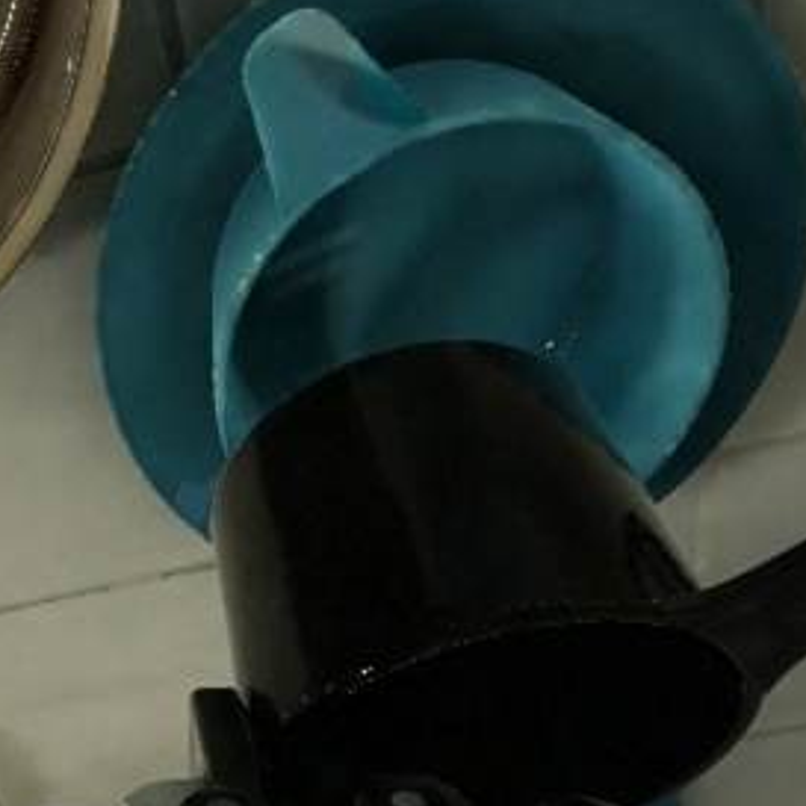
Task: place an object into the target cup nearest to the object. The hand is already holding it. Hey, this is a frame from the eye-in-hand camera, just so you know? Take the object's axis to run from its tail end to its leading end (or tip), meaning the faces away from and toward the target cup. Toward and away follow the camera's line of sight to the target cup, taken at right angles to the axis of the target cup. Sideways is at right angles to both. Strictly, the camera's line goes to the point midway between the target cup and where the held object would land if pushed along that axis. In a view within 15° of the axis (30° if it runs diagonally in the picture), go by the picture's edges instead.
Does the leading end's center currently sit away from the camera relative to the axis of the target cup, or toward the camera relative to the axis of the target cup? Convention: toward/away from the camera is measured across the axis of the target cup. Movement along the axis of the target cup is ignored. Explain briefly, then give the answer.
Leading end at (394, 484), target cup at (465, 379)
Gap along the axis ≈ 15.2 mm
Pushed straight in, it lands at (380, 442)
Its miss has a component of 21.6 px away from the camera
Scale that way ≈ 4.4 px/mm
Offset = 21.6 / 4.4 = 4.9 mm
Answer: away

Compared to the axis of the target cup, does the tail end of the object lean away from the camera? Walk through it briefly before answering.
If it were straight, the object would be seen about 35° from end-on
It's seen about 49° from end-on
Its tail end leans 49 - 35 = 14° away from the camera, so its leading end points toward the camera
Answer: yes

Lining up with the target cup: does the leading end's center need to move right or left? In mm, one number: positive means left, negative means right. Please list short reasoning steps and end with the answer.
Leading end at (394, 484), target cup at (465, 379)
Gap along the axis ≈ 15.2 mm
Pushed straight in, it lands at (380, 442)
Its miss has a component of 103.2 px left
Scale that way ≈ 5.51 px/mm
Offset = 103.2 / 5.51 = 18.7 mm
Answer: -18.7
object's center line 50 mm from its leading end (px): (474, 709)
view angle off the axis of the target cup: 32°
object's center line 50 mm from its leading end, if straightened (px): (458, 664)
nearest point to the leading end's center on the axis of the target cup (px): (486, 419)
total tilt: 14°
